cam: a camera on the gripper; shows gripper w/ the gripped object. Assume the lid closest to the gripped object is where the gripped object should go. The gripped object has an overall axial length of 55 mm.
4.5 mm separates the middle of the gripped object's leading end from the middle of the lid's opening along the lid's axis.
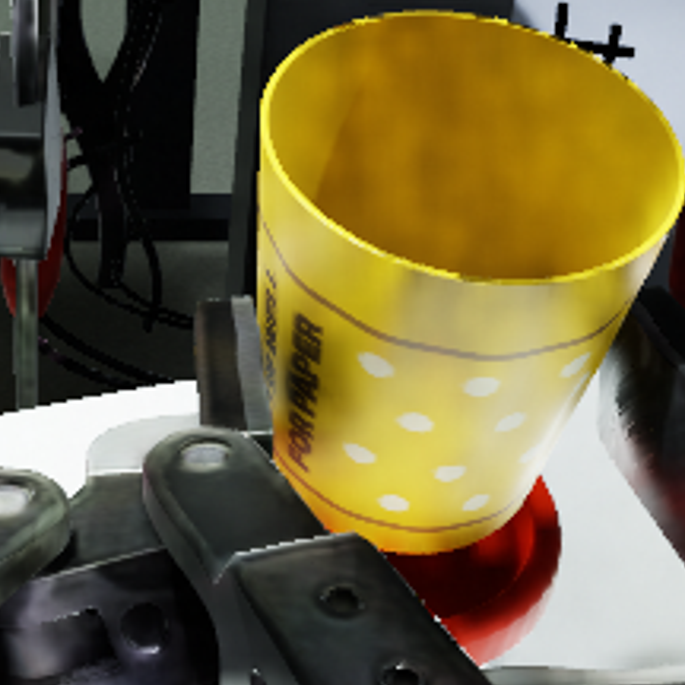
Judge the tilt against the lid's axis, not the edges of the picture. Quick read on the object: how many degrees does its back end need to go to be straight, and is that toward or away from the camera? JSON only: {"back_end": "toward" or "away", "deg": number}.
{"back_end": "away", "deg": 13}

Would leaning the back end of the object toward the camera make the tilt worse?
Yes

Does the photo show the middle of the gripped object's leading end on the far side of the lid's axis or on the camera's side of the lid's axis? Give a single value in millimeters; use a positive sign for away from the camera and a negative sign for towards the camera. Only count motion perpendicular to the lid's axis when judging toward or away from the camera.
6.6

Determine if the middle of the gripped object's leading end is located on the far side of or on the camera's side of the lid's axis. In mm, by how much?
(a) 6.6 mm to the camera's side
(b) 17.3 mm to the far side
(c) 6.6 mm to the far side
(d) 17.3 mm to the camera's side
c

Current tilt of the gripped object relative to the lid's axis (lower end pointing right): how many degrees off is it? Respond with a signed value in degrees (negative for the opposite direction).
-3

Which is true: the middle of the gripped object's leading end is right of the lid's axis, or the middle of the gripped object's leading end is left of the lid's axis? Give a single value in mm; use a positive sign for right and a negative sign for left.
2.1

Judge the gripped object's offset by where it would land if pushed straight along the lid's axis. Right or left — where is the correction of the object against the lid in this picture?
Left
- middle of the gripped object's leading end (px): (394, 440)
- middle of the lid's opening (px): (370, 494)
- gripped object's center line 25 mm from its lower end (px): (426, 317)
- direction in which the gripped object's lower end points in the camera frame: [-0.06, 0.75, 0.66]
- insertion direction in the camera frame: [-0.06, 0.89, 0.46]
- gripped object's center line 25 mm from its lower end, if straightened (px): (419, 286)
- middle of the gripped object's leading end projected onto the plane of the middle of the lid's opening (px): (390, 466)
